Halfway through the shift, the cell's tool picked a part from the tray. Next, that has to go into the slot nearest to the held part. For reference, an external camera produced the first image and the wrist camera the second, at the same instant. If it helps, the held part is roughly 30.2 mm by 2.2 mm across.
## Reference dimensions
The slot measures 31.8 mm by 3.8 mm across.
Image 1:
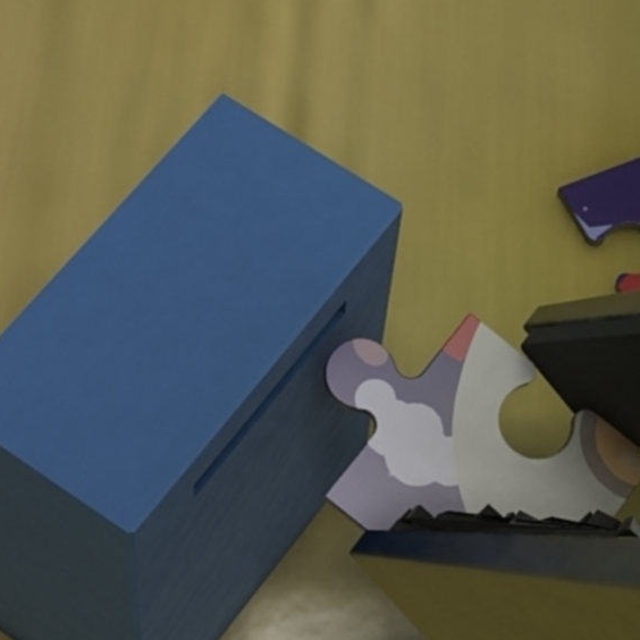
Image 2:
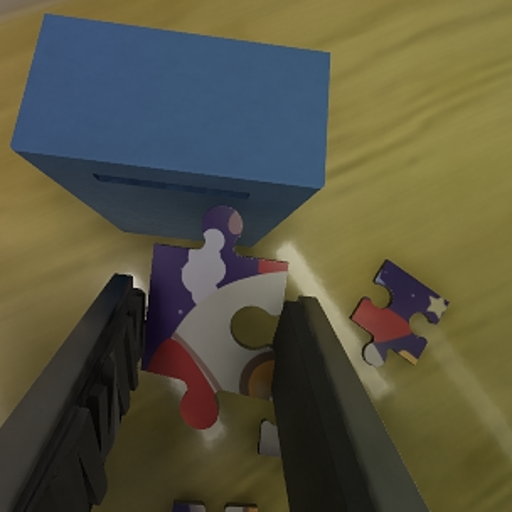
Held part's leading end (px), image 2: (224, 205)
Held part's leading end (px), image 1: (331, 352)
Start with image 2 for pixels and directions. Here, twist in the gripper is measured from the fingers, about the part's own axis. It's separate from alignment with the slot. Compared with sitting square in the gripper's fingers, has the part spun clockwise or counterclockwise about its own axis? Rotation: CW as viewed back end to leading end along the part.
Counterclockwise
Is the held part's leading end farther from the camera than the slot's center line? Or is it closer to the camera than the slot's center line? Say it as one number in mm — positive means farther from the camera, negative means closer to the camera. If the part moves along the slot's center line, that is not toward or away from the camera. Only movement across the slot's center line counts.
3.2
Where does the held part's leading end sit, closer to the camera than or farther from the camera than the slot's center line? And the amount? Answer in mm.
Farther, 3.2 mm
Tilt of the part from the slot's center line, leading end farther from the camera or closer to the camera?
Closer
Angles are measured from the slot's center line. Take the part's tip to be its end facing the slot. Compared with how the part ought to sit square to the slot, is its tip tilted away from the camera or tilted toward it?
Toward it
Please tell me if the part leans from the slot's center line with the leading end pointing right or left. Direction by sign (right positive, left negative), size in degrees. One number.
0
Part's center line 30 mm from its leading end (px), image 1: (517, 501)
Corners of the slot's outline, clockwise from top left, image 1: (346, 299), (344, 314), (193, 498), (193, 484)
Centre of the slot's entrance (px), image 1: (271, 396)
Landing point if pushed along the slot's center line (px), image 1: (323, 346)
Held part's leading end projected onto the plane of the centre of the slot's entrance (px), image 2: (225, 199)
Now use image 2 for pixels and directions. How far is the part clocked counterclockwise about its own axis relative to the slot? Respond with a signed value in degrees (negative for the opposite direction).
13
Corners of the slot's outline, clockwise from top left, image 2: (91, 173), (250, 193), (247, 199), (98, 181)
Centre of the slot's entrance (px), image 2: (172, 187)
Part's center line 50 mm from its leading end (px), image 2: (198, 420)
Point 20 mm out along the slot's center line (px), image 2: (158, 284)
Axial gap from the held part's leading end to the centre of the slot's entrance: 1.3 mm
